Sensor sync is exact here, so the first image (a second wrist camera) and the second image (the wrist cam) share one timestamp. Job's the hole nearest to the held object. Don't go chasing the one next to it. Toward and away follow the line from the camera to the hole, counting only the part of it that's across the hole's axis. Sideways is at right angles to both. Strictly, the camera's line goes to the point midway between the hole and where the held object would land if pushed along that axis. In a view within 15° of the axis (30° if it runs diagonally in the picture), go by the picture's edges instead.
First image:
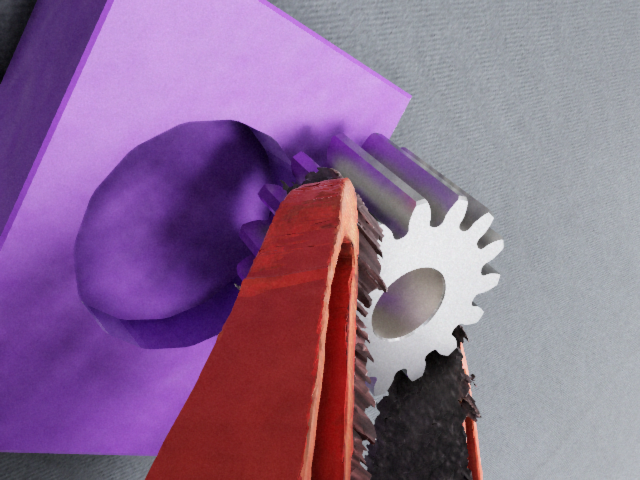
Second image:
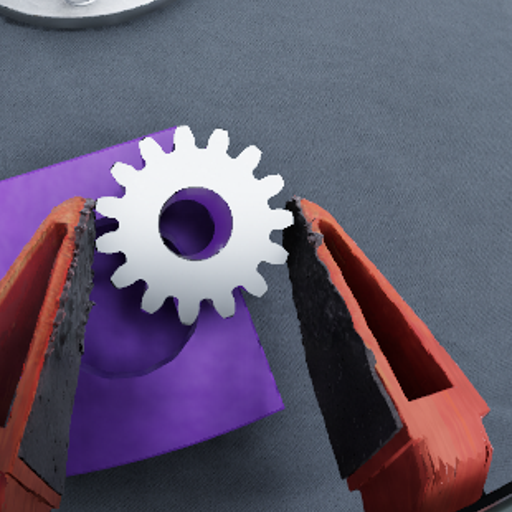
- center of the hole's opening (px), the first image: [199, 240]
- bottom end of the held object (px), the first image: [333, 229]
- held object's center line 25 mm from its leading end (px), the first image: [407, 303]
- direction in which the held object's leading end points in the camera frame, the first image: [-0.49, -0.52, 0.70]
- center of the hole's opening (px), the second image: [116, 297]
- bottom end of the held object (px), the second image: [186, 227]
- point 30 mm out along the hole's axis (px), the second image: [103, 298]
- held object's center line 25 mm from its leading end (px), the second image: [195, 223]
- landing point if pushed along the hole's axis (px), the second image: [184, 231]
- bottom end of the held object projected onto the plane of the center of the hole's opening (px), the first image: [316, 217]
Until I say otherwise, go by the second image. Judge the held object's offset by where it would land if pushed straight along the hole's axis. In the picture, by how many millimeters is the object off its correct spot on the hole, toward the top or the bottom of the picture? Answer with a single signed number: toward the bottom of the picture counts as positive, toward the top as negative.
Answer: -19 mm
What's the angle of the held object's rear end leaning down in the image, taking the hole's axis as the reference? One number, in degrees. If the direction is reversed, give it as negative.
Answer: 8
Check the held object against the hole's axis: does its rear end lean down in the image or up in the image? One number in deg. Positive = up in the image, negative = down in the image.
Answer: -8
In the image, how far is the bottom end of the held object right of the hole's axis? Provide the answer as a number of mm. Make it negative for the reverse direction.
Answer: 19
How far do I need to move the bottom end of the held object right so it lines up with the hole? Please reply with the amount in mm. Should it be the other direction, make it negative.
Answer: -19
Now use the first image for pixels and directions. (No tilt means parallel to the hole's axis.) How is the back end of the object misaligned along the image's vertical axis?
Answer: Tilted down
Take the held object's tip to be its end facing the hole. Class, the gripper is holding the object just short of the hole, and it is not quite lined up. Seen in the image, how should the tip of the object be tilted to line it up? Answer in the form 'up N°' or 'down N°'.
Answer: down 8°
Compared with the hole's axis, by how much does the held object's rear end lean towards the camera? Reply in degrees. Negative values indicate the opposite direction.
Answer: 1
